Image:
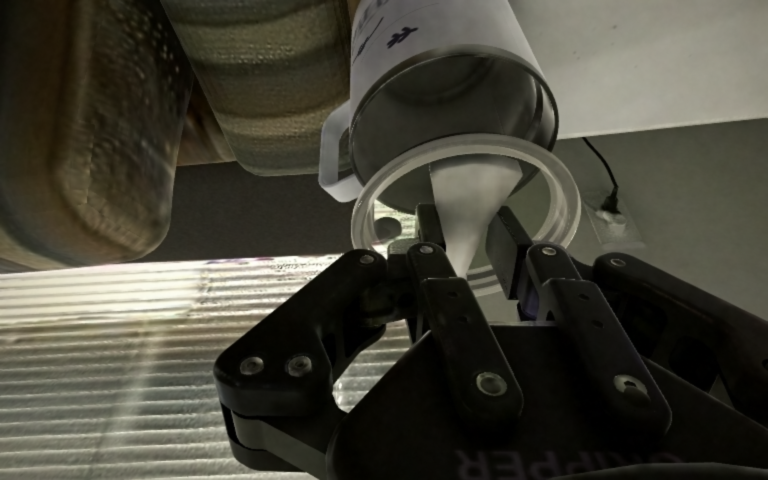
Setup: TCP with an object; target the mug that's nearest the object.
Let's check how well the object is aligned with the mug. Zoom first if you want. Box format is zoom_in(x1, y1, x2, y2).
zoom_in(240, 0, 650, 410)
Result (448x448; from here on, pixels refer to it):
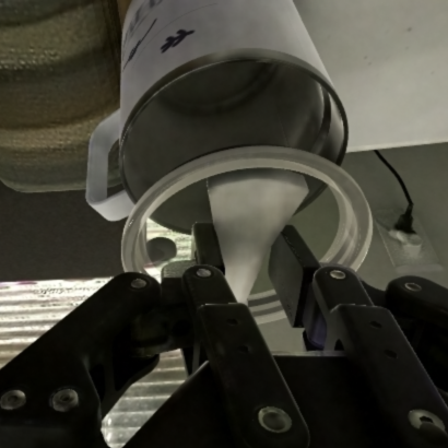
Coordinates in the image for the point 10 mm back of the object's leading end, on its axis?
(243, 256)
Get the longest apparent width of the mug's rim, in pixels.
225 px
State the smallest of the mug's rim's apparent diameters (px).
167 px
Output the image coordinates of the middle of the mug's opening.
(231, 165)
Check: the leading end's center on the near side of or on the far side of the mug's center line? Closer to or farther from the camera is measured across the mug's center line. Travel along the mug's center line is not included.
Far side
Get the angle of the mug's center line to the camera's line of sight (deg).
43 degrees
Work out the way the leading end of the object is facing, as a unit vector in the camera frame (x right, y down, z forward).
[0.00, -0.75, 0.67]
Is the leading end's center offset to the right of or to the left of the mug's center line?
Left
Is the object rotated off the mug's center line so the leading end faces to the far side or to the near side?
Far side
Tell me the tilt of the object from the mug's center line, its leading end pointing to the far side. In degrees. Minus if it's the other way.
5
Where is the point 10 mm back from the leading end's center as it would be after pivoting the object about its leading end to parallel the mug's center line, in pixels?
(243, 258)
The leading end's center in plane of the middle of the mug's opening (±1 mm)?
No
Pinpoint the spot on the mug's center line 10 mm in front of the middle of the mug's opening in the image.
(234, 183)
